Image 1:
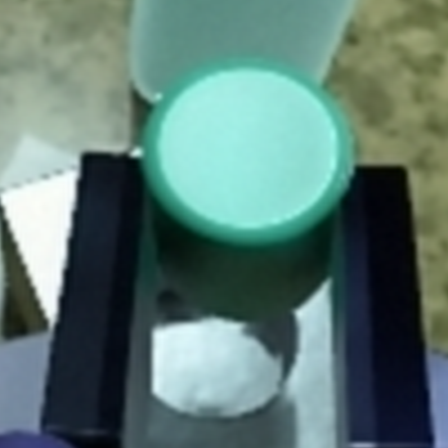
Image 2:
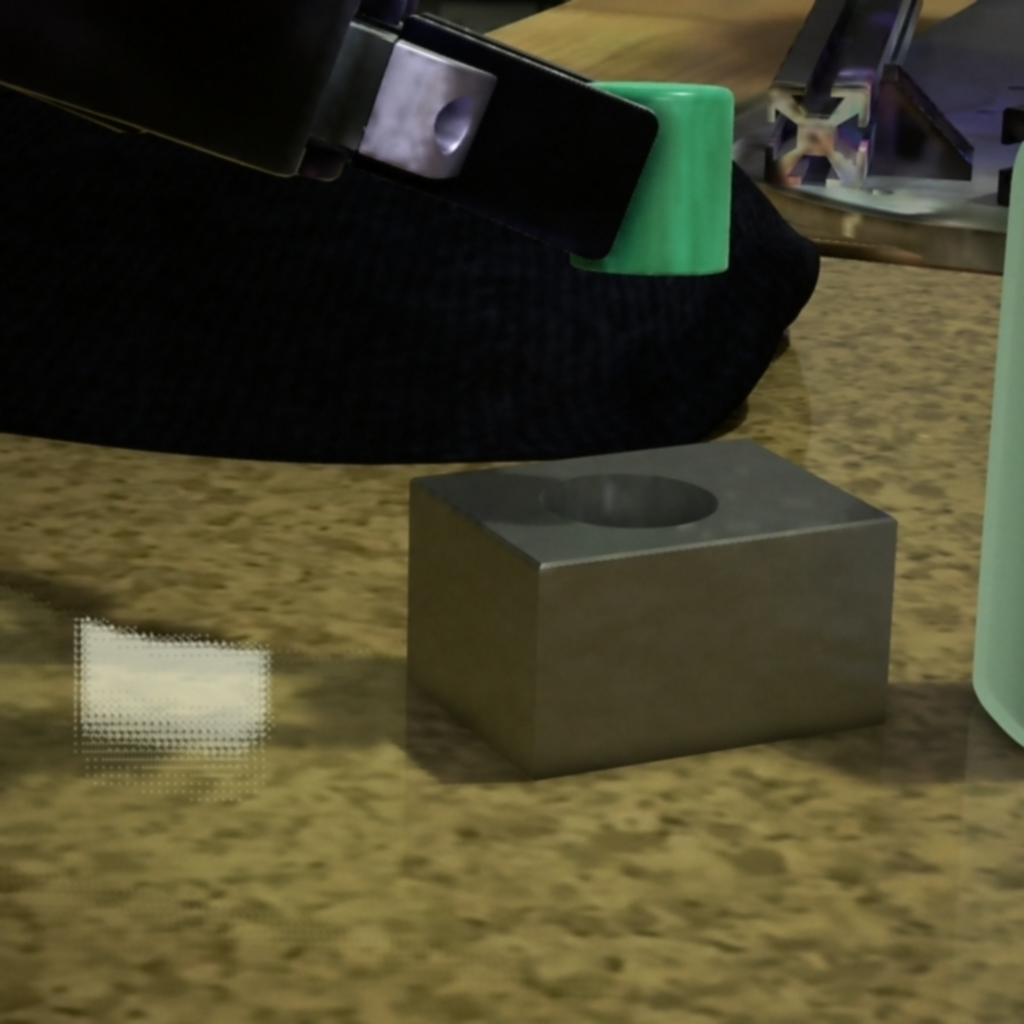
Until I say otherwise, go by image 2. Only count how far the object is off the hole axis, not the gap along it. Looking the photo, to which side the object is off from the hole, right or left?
Right

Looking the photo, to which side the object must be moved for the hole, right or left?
Left

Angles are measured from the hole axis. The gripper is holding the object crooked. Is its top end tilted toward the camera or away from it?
away
